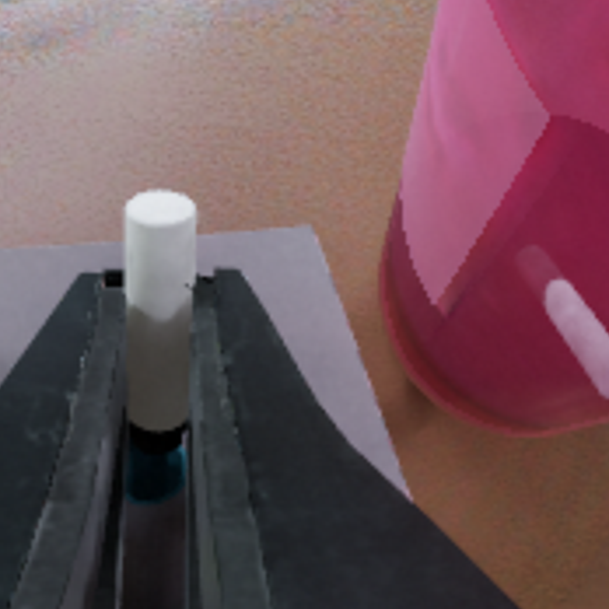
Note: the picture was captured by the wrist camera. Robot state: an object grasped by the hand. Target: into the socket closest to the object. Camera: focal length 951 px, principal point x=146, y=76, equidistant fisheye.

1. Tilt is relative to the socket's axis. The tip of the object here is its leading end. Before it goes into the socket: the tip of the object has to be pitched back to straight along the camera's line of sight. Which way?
Away from the lens

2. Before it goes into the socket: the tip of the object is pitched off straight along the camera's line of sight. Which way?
Toward the lens

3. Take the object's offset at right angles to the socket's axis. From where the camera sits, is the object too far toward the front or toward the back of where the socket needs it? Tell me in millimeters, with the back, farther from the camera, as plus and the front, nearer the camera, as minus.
-1.8 mm

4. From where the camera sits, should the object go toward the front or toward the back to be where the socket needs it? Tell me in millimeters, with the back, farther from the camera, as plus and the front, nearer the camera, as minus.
+1.8 mm

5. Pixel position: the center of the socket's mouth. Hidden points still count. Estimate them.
x=150, y=469

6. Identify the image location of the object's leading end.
x=155, y=448

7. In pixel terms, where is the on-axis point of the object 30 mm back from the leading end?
x=159, y=206

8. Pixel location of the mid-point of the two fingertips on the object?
x=159, y=316

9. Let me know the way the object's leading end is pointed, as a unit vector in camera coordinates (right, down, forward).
[0.00, 0.94, 0.35]

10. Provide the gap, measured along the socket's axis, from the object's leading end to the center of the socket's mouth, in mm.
7.0 mm

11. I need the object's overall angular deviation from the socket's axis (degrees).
13°
